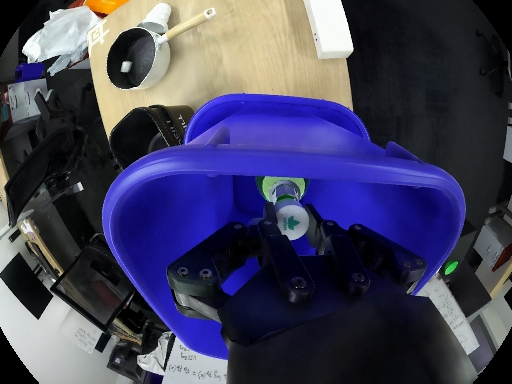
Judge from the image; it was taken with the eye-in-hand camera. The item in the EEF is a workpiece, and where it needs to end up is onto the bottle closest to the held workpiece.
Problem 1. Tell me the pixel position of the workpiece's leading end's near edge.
[284, 198]

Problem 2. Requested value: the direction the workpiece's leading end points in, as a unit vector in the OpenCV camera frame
[0.00, -0.20, 0.98]

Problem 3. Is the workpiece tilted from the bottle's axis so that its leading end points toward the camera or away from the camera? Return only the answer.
Away

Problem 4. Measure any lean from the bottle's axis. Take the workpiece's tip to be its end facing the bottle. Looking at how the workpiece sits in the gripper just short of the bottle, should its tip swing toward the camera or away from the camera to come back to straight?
Its tip should swing 15° toward the camera.

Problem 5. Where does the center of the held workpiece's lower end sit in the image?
[287, 214]

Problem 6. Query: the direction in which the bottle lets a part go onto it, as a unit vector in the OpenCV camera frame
[0.07, -0.46, 0.89]

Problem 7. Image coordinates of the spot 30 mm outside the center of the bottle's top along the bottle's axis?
[288, 224]

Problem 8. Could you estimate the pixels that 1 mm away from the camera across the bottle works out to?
0.9

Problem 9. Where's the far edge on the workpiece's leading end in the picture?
[289, 230]

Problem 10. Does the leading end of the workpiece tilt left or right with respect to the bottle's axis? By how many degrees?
Left, 7°

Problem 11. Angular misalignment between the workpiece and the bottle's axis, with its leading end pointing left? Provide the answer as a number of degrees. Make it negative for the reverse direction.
7

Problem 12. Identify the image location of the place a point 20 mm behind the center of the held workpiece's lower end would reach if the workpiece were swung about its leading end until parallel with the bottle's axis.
[288, 229]

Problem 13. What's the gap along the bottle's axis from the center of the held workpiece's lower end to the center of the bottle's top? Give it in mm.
13.6 mm

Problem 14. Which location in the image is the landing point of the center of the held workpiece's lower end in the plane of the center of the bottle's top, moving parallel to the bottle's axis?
[286, 206]

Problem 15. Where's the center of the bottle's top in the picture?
[286, 204]

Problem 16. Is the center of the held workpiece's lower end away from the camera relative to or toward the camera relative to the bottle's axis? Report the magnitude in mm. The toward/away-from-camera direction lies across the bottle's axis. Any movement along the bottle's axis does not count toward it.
Away, 2.3 mm

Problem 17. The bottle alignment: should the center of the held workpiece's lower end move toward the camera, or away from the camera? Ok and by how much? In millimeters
Toward, 2.3 mm
